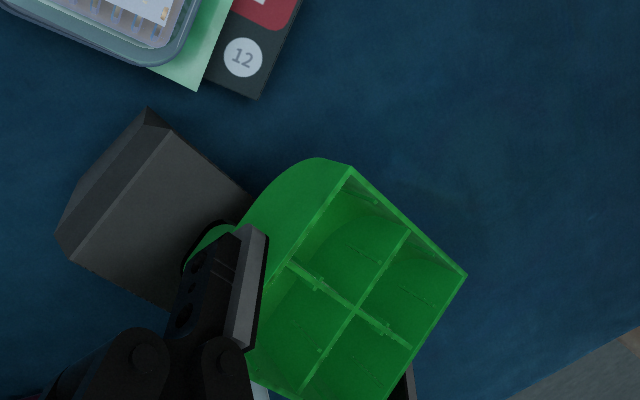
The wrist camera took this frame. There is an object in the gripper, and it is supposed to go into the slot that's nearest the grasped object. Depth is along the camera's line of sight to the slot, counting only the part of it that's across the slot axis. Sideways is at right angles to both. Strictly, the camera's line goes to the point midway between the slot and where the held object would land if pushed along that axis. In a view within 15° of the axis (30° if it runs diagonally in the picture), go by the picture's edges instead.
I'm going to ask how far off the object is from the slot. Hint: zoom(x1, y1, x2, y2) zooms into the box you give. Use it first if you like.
zoom(160, 110, 450, 400)
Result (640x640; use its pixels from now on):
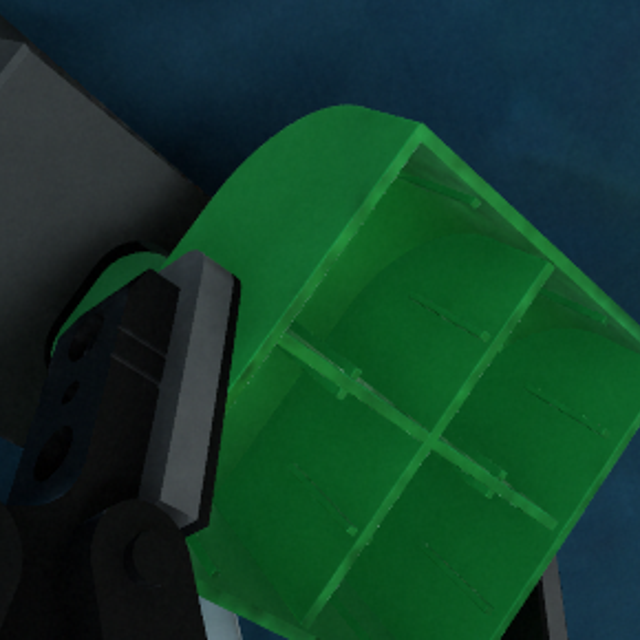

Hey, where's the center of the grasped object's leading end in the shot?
(211, 381)

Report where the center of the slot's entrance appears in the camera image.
(197, 373)

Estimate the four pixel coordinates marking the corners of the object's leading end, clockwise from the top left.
(131, 232), (363, 392), (280, 510), (29, 368)

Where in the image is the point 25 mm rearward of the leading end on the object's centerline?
(264, 438)

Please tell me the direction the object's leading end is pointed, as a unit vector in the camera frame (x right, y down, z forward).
[-0.46, -0.21, 0.86]

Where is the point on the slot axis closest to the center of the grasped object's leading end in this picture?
(211, 382)

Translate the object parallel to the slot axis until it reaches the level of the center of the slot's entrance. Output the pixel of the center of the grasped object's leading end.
(197, 372)

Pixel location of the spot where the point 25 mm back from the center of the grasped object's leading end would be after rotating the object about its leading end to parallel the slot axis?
(286, 431)

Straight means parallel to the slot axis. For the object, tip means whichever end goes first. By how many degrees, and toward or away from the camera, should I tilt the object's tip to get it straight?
7 degrees, toward the camera.

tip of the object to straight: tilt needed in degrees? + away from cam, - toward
-7°

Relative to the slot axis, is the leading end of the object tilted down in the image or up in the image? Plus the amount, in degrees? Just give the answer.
7° up

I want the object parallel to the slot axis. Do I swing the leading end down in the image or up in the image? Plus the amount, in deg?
7° down

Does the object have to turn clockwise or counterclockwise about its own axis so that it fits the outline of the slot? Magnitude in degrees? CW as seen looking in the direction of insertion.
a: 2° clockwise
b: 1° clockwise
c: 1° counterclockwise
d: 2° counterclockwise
a

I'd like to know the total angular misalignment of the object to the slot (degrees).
9

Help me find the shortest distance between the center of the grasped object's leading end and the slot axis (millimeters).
0.1
